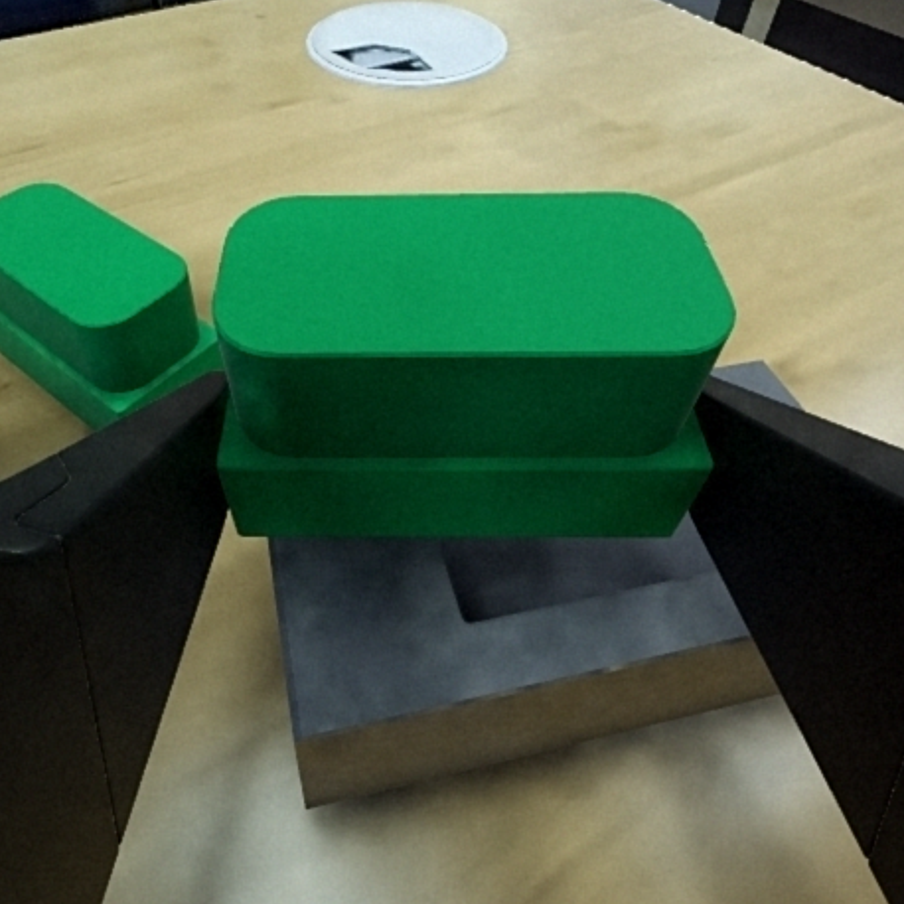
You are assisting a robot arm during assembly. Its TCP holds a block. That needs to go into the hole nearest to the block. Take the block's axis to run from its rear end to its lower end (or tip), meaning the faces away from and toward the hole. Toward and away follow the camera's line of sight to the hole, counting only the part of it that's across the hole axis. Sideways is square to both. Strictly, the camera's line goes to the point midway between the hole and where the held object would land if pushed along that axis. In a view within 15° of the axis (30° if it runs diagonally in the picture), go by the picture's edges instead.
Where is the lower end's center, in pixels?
(446, 444)
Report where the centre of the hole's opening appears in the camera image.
(611, 496)
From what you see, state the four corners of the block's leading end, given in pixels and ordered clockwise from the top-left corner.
(259, 368), (623, 366), (674, 538), (235, 537)
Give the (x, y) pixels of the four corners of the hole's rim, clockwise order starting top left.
(409, 453), (726, 397), (837, 545), (464, 624)
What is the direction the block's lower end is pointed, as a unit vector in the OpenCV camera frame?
[0.03, 0.69, 0.72]
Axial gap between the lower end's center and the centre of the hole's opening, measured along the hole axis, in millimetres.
15.1 mm
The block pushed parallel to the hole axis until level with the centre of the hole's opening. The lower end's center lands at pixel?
(439, 498)
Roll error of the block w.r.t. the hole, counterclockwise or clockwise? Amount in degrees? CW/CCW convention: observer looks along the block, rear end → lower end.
Clockwise, 13°
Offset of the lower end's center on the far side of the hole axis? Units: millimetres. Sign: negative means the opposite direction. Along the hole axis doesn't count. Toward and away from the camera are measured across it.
-11.4
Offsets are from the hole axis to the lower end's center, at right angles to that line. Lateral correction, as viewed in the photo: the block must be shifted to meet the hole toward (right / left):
Right
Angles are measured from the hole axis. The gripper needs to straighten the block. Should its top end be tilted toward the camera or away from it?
away
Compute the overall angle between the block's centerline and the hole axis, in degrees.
4°
